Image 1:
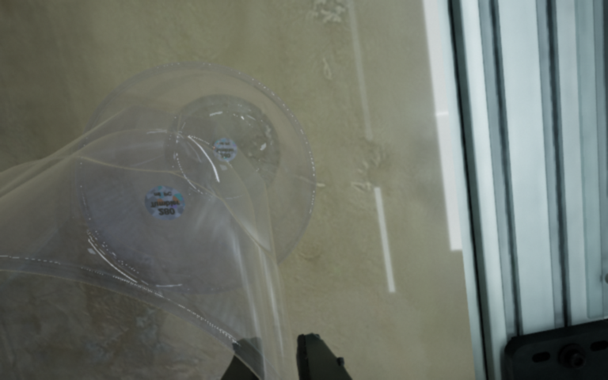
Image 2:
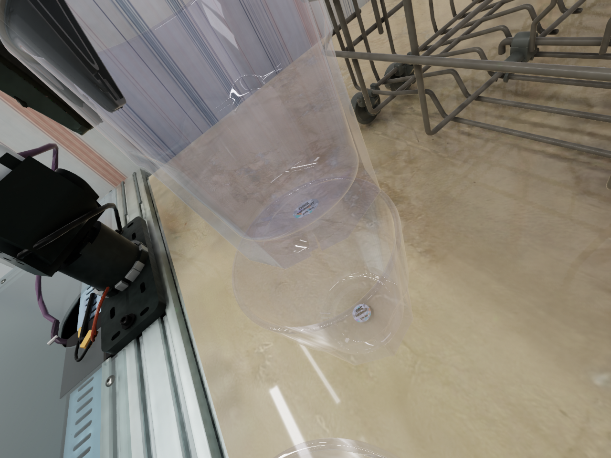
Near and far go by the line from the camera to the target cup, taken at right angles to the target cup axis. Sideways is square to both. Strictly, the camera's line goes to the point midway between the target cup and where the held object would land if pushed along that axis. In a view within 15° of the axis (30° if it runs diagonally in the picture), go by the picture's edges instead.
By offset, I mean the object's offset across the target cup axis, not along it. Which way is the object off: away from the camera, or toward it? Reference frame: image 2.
away
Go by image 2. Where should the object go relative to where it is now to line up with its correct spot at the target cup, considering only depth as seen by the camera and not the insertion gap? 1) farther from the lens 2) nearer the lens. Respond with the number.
2
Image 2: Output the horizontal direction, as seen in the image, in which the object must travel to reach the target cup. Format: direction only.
left
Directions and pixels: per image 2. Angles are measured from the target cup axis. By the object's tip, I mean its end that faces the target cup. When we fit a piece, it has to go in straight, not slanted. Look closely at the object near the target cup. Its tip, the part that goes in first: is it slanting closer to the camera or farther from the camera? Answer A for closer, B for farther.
A
